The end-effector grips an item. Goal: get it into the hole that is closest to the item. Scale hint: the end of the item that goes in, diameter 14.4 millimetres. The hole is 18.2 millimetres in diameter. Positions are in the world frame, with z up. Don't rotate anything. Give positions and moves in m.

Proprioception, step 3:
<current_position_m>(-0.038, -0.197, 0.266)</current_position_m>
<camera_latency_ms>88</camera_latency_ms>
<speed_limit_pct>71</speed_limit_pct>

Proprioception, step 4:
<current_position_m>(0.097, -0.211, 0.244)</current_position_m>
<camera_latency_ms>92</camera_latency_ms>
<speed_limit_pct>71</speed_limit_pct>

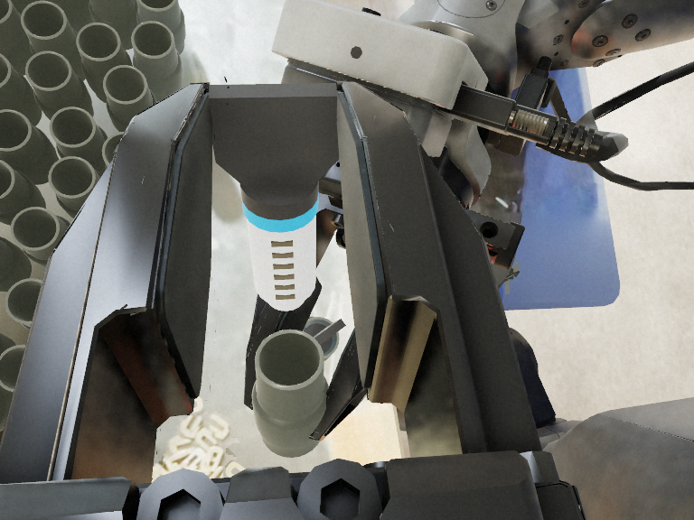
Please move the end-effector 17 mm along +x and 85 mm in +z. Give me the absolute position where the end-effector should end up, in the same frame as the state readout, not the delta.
(0.114, -0.211, 0.329)
